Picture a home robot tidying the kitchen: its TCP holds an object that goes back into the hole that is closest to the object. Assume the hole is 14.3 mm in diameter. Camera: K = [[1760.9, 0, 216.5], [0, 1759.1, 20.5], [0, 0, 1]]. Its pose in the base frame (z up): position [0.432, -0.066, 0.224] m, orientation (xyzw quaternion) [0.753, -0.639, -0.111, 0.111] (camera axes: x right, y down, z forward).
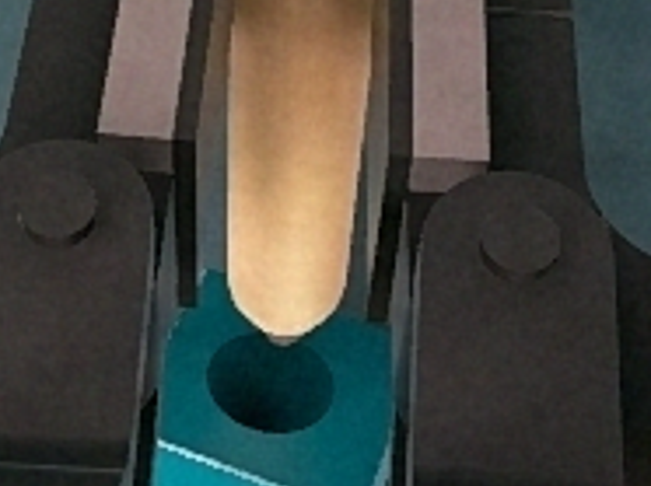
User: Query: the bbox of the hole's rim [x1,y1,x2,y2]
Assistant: [206, 332, 334, 433]
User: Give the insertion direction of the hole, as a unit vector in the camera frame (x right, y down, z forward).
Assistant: [-0.12, 0.78, 0.61]
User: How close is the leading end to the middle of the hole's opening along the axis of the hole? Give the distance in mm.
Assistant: 1.9 mm
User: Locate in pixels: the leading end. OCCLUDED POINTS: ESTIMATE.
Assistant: (282, 333)
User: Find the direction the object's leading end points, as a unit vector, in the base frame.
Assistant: [-0.83, -0.12, -0.55]
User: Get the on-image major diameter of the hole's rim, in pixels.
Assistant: 130
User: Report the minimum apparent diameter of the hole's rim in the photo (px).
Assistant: 98
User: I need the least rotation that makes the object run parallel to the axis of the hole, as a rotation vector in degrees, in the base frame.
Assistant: [2, 14, -5]
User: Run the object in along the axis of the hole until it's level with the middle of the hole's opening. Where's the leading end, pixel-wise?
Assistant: (280, 344)
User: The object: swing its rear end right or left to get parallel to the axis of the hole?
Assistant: right
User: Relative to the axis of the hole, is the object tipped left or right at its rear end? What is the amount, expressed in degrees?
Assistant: 4° left
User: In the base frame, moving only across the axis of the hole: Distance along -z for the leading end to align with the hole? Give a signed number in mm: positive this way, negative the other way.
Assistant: -5.3
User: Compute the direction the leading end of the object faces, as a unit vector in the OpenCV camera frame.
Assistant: [0.00, 0.63, 0.78]
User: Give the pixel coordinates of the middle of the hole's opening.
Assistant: (270, 381)
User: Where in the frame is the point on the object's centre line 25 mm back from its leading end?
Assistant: (290, 213)
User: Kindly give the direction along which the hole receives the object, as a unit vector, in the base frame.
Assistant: [-0.94, -0.02, -0.33]
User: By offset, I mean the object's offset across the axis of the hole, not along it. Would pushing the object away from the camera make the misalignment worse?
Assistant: Yes
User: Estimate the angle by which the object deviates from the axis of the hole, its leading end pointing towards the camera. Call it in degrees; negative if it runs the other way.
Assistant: -14
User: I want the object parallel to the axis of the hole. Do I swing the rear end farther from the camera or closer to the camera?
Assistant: farther
